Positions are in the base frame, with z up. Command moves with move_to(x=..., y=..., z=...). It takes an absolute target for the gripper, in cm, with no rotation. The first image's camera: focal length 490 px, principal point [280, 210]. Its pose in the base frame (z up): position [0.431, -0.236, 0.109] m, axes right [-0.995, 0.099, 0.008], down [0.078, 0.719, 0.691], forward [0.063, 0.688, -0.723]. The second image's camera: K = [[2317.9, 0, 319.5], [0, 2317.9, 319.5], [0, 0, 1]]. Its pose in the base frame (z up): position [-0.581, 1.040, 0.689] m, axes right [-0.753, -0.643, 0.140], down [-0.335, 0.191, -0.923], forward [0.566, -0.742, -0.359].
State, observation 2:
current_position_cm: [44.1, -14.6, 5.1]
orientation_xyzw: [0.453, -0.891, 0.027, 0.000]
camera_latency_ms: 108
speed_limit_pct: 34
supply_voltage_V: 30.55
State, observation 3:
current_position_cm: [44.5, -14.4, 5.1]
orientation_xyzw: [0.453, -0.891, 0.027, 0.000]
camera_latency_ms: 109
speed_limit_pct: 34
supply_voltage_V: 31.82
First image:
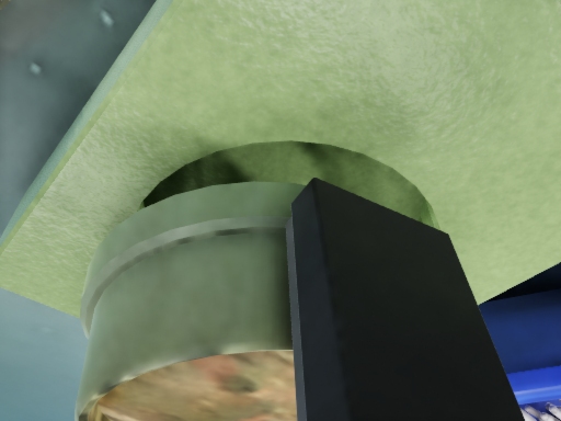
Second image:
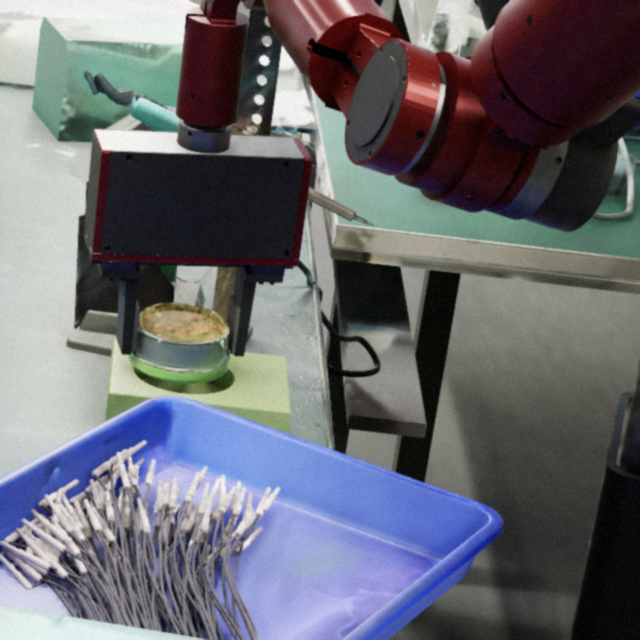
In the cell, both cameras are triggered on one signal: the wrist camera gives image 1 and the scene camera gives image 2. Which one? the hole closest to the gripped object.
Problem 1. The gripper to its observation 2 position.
move_to(x=44.1, y=-14.6, z=5.1)
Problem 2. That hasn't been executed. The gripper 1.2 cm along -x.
move_to(x=43.3, y=-14.4, z=5.1)
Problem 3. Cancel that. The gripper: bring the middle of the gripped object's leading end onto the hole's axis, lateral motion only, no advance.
move_to(x=43.8, y=-14.4, z=5.1)
